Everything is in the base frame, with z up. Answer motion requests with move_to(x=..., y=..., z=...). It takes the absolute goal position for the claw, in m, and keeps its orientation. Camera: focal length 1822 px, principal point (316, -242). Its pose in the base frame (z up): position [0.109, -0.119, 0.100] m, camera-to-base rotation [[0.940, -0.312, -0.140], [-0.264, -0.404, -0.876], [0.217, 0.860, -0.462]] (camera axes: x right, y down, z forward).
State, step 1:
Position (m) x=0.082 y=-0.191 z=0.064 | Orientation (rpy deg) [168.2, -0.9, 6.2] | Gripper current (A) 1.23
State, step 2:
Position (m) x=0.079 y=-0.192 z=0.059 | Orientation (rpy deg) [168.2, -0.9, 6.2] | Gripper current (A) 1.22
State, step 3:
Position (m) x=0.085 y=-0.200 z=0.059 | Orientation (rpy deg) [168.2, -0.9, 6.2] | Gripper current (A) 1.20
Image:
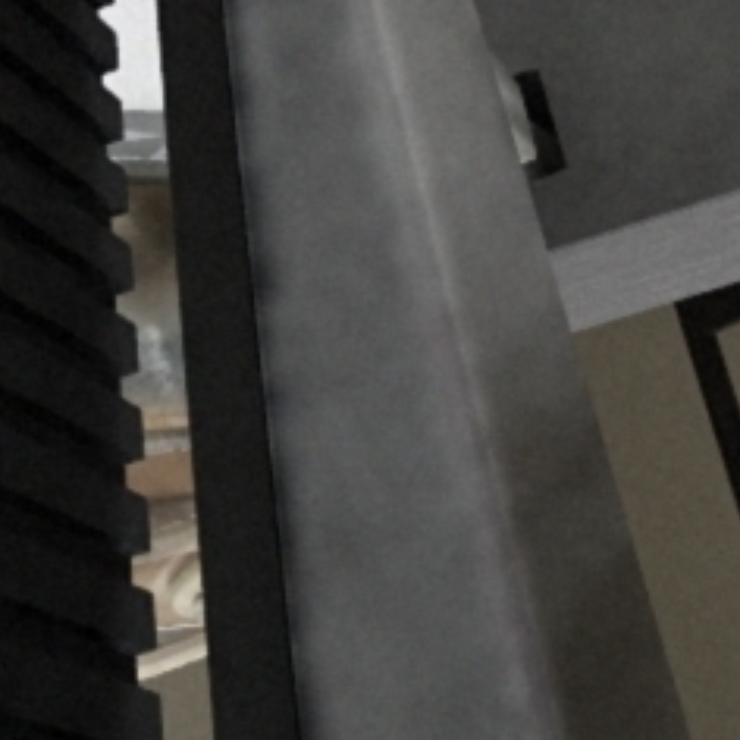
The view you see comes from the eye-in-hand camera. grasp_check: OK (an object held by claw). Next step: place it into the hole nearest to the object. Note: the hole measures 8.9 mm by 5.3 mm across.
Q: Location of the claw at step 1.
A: x=0.082 y=-0.191 z=0.064
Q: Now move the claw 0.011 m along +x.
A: move_to(x=0.096, y=-0.200, z=0.059)
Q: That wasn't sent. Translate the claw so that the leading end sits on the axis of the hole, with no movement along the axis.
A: move_to(x=0.085, y=-0.200, z=0.059)
